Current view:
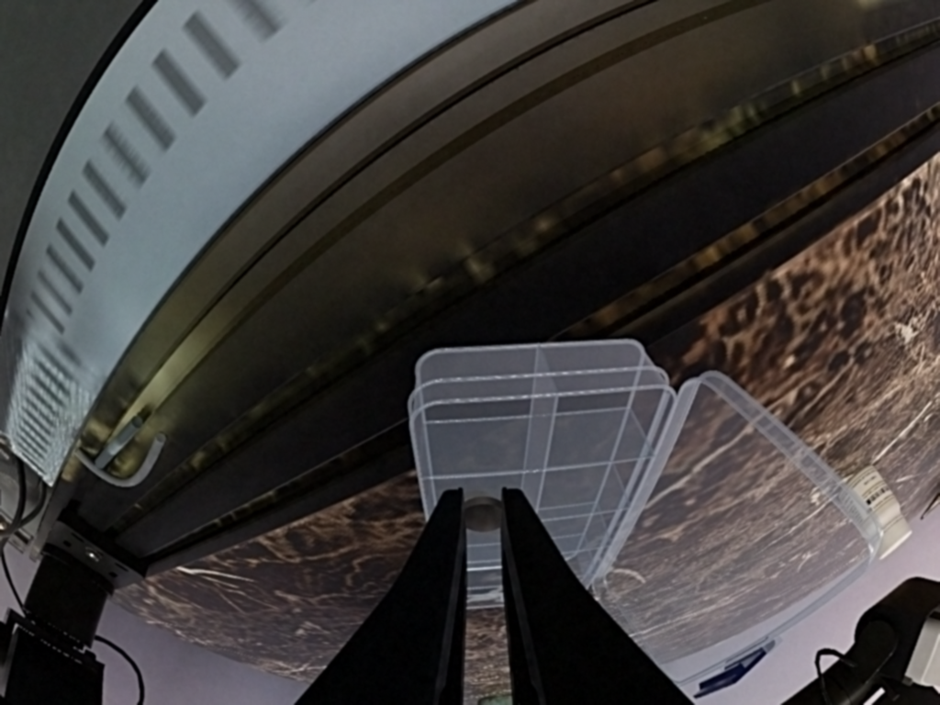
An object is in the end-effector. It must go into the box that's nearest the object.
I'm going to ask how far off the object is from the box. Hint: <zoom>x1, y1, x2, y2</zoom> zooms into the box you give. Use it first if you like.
<zoom>380, 370, 590, 580</zoom>
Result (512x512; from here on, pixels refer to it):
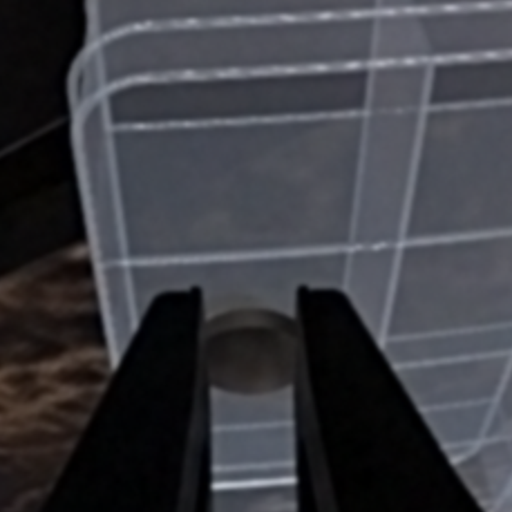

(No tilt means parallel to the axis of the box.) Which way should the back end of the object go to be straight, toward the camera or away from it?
Away from the camera, by 5°.

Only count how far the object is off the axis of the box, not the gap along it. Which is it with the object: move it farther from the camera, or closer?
Move it farther from the camera, 4 mm.
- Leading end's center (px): (250, 334)
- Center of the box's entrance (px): (249, 324)
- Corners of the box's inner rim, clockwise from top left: (101, 265), (395, 246), (373, 368), (122, 385)
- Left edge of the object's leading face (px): (193, 336)
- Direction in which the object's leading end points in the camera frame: [0.01, -0.51, 0.86]
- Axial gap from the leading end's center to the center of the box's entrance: 4 mm
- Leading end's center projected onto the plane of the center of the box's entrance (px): (247, 303)
